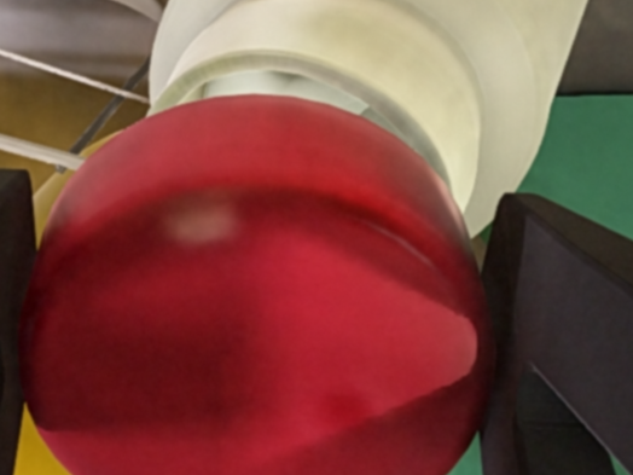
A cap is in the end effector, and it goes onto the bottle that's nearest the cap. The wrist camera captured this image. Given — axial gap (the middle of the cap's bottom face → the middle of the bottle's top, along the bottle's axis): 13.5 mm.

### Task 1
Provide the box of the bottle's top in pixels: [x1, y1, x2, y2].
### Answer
[129, 50, 455, 338]

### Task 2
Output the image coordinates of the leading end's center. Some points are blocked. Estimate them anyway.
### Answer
(251, 289)

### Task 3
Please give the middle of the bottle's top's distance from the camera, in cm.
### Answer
10.5 cm

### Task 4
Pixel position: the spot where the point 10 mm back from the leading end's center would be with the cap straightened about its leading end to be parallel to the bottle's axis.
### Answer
(215, 359)

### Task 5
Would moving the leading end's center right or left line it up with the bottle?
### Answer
Left

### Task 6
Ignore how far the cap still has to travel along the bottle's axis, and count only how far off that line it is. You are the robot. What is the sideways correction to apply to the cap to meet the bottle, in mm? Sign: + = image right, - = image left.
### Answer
-0.9 mm

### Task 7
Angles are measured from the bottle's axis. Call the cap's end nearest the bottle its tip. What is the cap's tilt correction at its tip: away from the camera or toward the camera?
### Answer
The tip needs 8° toward the camera.

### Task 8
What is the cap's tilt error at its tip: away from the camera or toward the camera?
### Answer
The tip is off by 8° away from the camera.

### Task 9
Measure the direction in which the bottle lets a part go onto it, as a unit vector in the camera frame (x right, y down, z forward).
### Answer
[0.37, -0.56, 0.74]

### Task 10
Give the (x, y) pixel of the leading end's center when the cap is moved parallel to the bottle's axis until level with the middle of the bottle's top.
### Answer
(290, 210)

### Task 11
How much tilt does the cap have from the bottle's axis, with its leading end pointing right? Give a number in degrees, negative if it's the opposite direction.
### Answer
-14

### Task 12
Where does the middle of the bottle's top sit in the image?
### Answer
(282, 206)

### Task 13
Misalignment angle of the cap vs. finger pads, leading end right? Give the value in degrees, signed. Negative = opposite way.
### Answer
0
